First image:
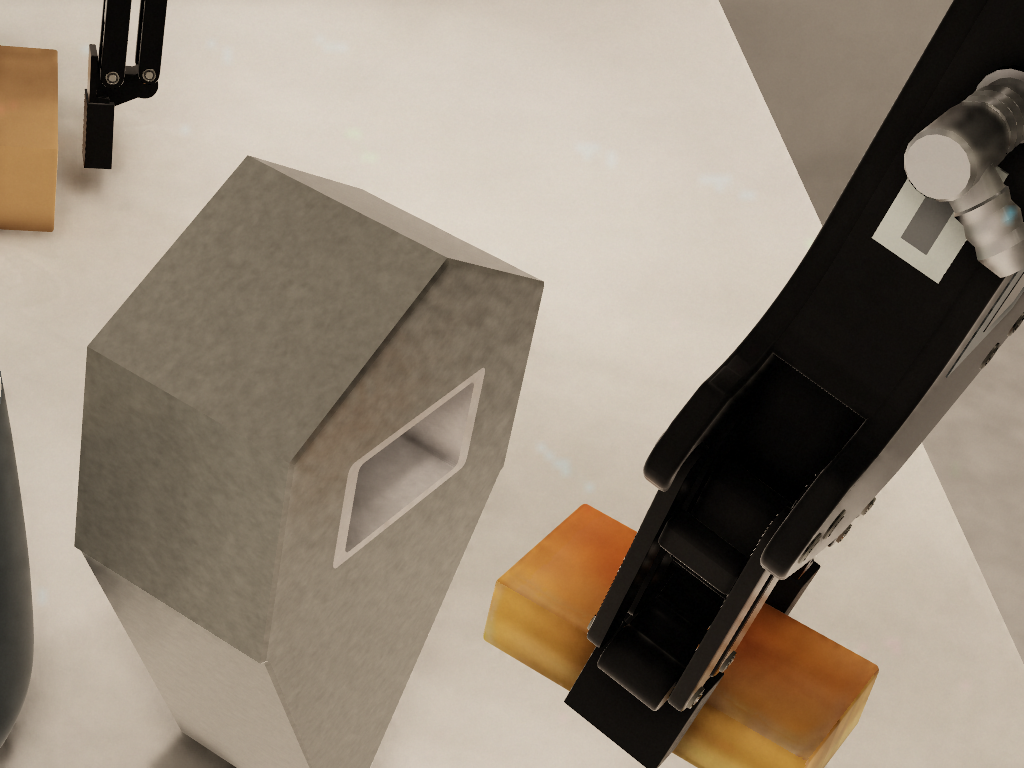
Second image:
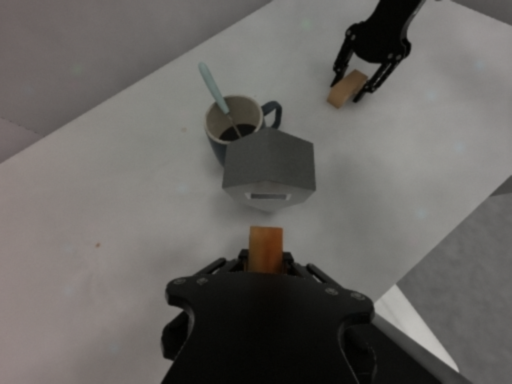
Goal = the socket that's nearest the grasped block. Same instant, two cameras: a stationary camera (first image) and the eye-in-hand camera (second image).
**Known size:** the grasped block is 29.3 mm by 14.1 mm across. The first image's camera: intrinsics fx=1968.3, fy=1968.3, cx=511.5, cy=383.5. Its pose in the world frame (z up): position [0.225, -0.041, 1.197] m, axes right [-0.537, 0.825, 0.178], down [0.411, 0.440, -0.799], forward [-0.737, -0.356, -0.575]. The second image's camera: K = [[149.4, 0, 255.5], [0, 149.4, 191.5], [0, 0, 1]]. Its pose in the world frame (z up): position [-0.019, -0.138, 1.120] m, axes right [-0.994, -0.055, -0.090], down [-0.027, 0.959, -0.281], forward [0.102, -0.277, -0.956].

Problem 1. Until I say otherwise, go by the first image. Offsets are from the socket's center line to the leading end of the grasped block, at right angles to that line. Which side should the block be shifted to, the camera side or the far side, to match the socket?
The camera side, 4 mm.

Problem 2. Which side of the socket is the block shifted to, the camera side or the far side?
The far side, 4 mm.

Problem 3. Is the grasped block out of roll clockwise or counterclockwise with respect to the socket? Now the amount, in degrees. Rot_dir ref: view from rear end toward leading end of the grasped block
0 deg

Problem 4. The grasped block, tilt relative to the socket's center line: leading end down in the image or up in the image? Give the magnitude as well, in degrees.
0 deg
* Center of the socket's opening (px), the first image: [411, 465]
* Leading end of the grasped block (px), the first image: [532, 568]
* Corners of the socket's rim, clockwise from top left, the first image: [359, 466], [475, 379], [457, 465], [344, 555]
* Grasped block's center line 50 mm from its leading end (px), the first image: [785, 713]
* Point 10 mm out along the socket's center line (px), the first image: [457, 491]
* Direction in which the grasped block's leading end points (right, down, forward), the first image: [-0.82, -0.44, 0.35]
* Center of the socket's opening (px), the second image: [267, 196]
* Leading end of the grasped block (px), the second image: [266, 227]
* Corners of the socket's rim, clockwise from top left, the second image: [247, 193], [287, 194], [285, 199], [250, 198]
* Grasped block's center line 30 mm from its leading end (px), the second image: [265, 262]
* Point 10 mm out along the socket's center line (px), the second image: [267, 207]
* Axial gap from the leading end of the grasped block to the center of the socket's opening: 28 mm
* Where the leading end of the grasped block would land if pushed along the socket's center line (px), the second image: [267, 198]
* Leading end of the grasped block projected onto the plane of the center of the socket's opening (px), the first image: [404, 495]
